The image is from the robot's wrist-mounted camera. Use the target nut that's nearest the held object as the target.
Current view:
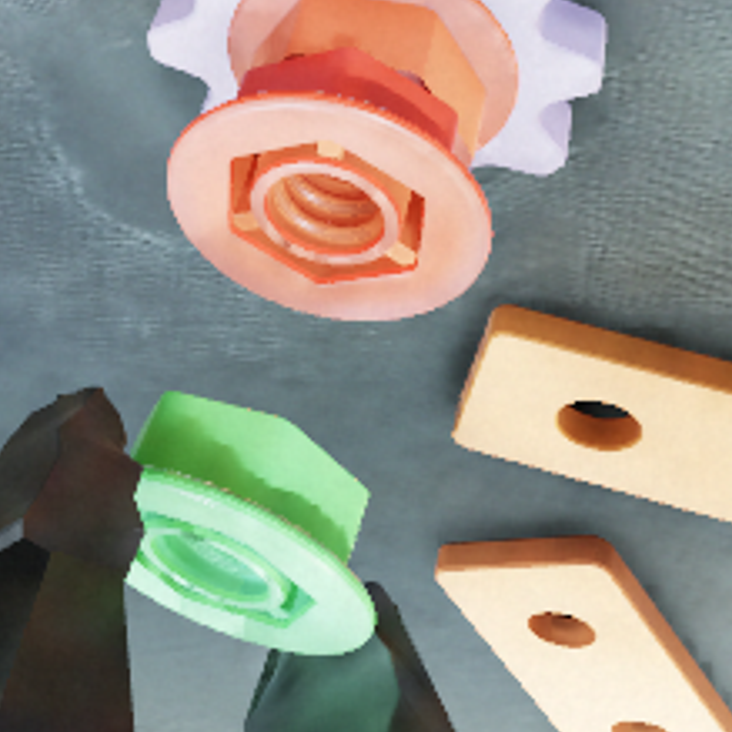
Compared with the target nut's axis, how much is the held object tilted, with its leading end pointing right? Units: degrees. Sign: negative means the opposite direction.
5.7

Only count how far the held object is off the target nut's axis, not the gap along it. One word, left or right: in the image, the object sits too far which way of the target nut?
left

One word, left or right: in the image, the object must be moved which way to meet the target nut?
right

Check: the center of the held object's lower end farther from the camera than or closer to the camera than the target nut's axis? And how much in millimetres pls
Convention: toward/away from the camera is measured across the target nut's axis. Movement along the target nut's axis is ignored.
Farther, 22 mm

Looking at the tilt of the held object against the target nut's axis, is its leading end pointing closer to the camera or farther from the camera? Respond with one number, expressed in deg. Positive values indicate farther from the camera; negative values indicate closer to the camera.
-7.1
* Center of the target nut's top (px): [322, 220]
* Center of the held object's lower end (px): [251, 461]
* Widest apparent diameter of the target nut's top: 333 px
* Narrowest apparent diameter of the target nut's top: 209 px
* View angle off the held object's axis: 67.3 degrees
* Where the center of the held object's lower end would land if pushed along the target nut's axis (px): [285, 334]
